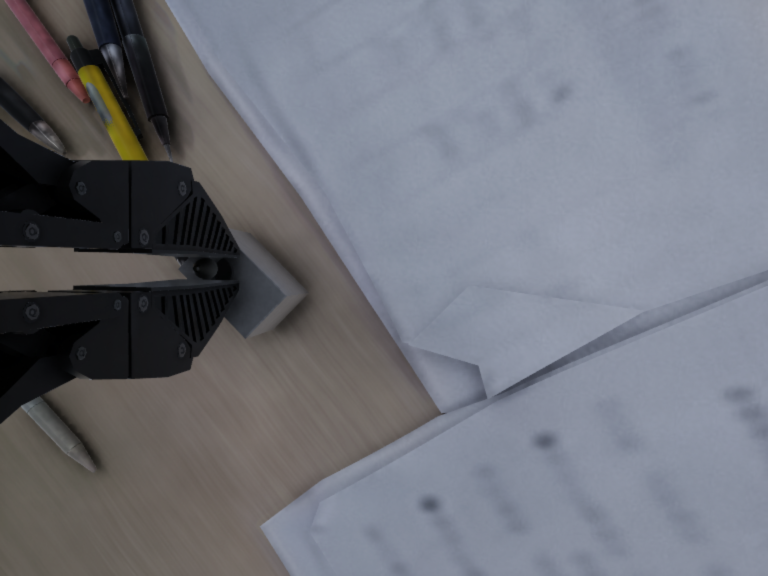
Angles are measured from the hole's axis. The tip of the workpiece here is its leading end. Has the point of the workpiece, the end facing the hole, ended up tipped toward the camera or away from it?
Away from it
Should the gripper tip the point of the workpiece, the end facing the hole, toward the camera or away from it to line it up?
Toward the camera
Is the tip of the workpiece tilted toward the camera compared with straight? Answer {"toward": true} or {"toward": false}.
{"toward": false}
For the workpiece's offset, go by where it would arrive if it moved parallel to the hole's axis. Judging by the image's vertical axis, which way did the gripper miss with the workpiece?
Up
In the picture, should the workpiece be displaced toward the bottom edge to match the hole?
Yes
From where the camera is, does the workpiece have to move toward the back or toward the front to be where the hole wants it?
front
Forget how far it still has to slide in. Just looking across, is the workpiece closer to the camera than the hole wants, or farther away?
farther away
